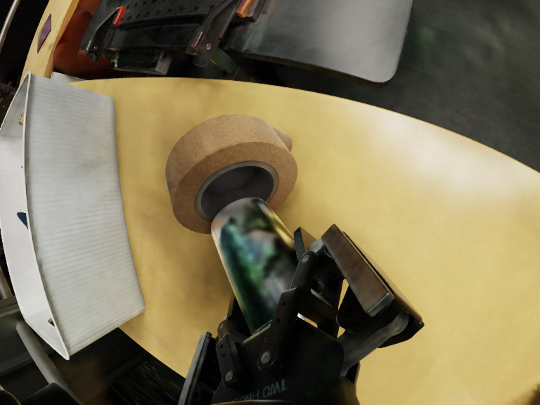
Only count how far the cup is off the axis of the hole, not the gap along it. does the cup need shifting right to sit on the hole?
yes
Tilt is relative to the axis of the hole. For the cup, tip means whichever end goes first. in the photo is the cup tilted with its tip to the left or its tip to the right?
left
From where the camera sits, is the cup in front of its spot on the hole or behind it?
behind
